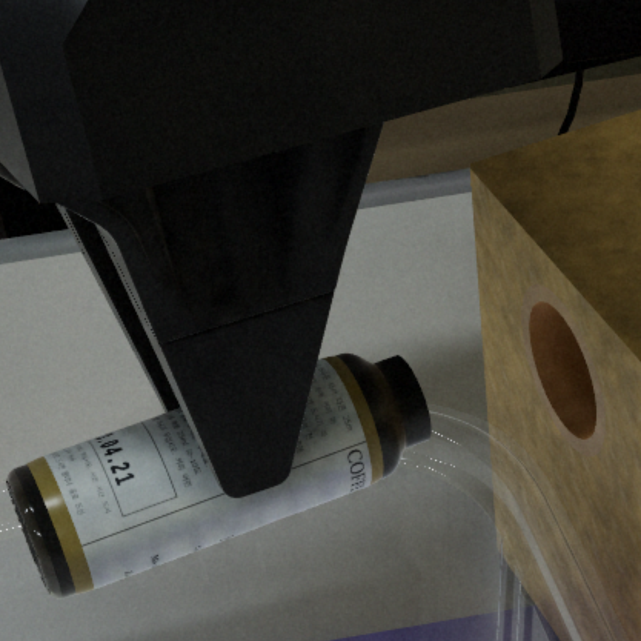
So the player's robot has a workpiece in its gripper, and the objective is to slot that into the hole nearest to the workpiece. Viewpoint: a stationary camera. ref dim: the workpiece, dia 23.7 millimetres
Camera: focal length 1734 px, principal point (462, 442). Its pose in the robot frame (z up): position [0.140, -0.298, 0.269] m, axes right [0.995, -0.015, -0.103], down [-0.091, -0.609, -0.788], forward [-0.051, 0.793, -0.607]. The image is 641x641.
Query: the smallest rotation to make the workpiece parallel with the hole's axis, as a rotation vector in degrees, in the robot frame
[0, 0, -1]
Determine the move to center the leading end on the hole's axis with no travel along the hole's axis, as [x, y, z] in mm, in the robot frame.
[-0.4, 1.0, -6.5]
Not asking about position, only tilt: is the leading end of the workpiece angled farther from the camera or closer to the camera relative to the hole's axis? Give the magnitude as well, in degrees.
0°
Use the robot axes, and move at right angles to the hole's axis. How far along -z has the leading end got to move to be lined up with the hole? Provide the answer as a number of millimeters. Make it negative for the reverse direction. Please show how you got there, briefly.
Move down in the image ≈ 4.5 mm, along [0.25, -0.56, -0.79]
Move farther from the camera ≈ 4.8 mm, along [-0.32, 0.73, -0.61]
z: 4.5 × -0.79 + 4.8 × -0.61 = -6.5 mm
Final answer: 6.5
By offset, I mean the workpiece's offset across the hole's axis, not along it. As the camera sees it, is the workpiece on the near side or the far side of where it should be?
the near side
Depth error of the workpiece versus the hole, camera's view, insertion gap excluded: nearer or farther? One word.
nearer
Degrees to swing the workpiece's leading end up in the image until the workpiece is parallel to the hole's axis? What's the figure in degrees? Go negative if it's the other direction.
0
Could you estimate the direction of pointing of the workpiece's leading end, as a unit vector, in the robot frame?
[0.91, 0.41, 0.00]
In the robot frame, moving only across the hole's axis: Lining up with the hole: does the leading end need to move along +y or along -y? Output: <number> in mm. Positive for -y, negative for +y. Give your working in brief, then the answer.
Move down in the image ≈ 4.5 mm, along [0.25, -0.56, -0.79]
Move farther from the camera ≈ 4.8 mm, along [-0.32, 0.73, -0.61]
y: 4.5 × -0.56 + 4.8 × 0.73 = 1.0 mm
Final answer: -1.0
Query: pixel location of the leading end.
(411, 398)
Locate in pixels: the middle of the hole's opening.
(562, 370)
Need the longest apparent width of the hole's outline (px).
145 px
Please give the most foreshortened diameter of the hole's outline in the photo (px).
49 px
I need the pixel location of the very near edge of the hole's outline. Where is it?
(586, 362)
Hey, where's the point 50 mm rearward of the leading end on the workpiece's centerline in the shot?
(141, 495)
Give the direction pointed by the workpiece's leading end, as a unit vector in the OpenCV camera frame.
[0.90, -0.34, 0.28]
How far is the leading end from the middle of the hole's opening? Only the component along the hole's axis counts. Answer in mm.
29.8 mm
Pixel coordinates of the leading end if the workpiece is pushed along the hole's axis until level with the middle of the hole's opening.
(562, 344)
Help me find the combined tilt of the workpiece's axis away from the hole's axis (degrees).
1°
